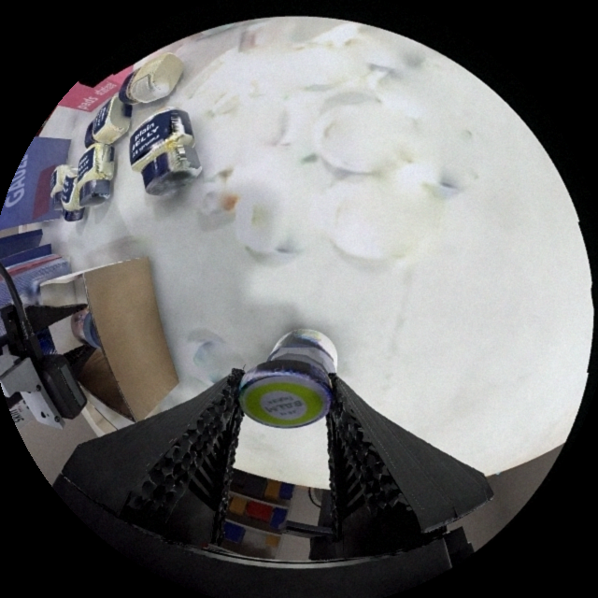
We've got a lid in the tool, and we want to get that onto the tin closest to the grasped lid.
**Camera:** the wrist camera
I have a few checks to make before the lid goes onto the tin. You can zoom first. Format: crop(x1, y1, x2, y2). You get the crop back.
crop(200, 290, 360, 450)
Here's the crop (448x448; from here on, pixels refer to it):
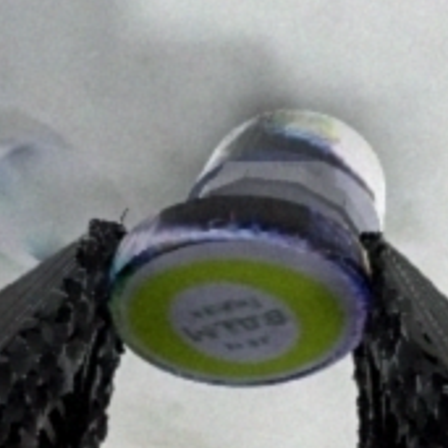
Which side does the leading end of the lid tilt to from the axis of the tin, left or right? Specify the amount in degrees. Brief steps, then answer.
Leading end at (239, 289)
10 mm back along its center line: (235, 340)
If it were straight, that would be at (222, 333)
The difference has a component of 14.6 px right
At about 6.95 px/mm, that's 14.6 / 6.95 = 2.1 mm
Its rear end leans asin(2.1 / 10) = 12° that way, so its leading end points left
Answer: left, 12 degrees
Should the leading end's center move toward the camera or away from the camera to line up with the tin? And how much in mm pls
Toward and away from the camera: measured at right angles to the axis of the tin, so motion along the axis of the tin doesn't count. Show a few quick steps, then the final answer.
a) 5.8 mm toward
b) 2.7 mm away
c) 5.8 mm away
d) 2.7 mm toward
Leading end at (239, 289), tin at (272, 257)
Gap along the axis ≈ 16.8 mm
Pushed straight on, it lands at (261, 228)
Its miss has a component of 24.0 px toward the camera
Scale that way ≈ 4.12 px/mm
Offset = 24.0 / 4.12 = 5.8 mm
Answer: c
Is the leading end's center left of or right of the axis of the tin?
left
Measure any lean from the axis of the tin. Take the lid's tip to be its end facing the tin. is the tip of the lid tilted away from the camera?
no
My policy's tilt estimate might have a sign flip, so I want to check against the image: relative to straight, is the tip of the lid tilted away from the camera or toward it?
The tip is tilted toward the camera.
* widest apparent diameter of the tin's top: 188 px
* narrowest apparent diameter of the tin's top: 139 px
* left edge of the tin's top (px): (181, 225)
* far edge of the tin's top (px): (250, 317)
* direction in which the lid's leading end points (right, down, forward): [0.00, -0.42, 0.91]
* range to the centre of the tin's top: 11.3 cm
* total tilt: 13 degrees
